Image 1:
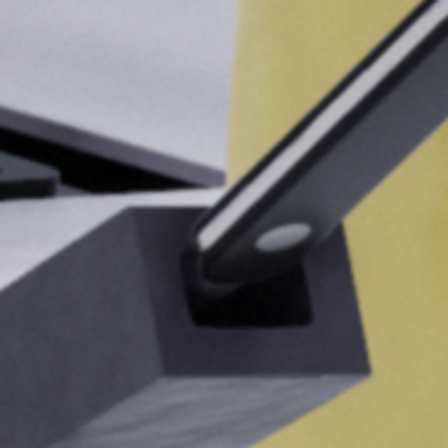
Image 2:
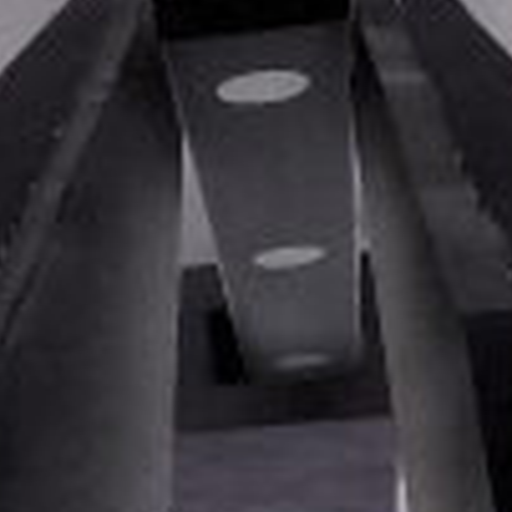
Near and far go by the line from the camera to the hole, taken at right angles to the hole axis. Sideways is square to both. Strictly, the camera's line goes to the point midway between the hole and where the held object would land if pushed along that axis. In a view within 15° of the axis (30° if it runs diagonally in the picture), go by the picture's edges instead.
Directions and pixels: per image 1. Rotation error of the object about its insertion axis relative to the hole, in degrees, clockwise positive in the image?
-2
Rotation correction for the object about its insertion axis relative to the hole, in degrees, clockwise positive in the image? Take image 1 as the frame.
+2
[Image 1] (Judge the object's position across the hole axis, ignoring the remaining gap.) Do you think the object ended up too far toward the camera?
Yes
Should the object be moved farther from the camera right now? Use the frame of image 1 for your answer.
Yes
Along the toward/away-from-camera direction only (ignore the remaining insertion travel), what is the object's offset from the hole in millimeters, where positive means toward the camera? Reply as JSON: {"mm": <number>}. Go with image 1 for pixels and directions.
{"mm": 1.6}
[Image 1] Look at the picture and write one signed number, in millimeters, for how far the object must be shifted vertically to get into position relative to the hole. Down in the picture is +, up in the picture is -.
+3.6 mm
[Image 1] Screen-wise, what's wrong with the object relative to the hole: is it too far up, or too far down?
It's too far up on the screen.
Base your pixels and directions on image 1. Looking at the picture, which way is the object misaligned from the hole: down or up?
Up
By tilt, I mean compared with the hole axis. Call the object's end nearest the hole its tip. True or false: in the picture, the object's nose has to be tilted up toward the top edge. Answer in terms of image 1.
True
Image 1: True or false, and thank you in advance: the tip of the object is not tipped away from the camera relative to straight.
True
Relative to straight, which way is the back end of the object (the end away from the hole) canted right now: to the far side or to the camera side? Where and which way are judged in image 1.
Far side
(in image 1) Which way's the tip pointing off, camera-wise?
Toward the camera.
